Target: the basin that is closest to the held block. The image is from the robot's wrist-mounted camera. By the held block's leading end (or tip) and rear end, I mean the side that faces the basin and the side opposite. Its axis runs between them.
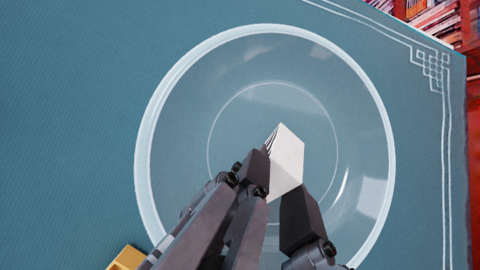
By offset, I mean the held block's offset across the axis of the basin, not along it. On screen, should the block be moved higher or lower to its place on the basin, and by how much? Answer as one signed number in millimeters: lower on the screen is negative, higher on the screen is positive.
+13 mm
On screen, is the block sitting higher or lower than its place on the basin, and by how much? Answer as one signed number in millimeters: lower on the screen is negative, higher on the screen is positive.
-13 mm
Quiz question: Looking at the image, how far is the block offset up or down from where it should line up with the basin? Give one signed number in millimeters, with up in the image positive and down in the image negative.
-13 mm
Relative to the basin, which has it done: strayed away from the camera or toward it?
toward
